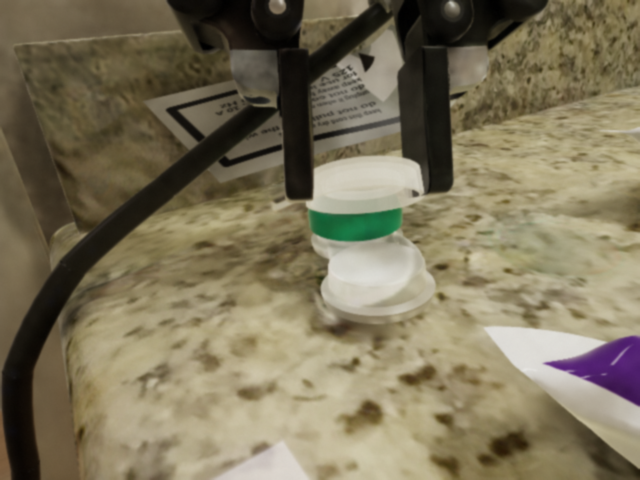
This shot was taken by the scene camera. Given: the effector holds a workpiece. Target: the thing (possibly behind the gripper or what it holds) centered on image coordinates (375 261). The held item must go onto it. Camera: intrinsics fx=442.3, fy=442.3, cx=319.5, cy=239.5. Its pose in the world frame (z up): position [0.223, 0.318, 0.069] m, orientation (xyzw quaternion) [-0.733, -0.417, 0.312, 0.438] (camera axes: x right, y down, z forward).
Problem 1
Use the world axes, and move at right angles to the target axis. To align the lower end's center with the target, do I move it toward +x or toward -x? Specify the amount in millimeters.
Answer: 4 mm +x
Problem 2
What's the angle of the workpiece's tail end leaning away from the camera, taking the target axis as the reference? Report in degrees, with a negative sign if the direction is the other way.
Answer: 34
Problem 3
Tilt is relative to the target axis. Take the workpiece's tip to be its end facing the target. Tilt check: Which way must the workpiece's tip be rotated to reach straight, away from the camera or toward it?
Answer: The tip must be rotated 34° away from the camera.
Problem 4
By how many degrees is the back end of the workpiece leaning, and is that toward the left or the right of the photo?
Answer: 2°, toward the left.
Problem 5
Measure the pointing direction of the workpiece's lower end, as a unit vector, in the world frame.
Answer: [0.49, -0.27, -0.83]
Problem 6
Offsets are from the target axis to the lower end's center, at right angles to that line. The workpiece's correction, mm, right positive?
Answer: 2 mm
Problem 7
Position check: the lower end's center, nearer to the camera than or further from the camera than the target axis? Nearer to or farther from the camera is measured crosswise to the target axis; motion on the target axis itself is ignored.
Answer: Further
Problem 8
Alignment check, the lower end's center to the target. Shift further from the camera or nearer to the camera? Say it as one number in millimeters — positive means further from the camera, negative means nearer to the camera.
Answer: -3
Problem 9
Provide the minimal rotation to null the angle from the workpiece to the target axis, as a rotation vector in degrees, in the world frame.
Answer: [17, 30, 0]
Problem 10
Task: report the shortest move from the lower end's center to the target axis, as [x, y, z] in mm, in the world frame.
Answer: [4.1, 0.1, 0.0]
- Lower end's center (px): (364, 202)
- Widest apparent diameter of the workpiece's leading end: 119 px
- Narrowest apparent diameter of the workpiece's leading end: 28 px
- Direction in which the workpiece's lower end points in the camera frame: [0.06, 0.99, -0.16]
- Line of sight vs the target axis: 62°
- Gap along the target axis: 17 mm
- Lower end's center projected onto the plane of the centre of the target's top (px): (367, 255)
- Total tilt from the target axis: 34°
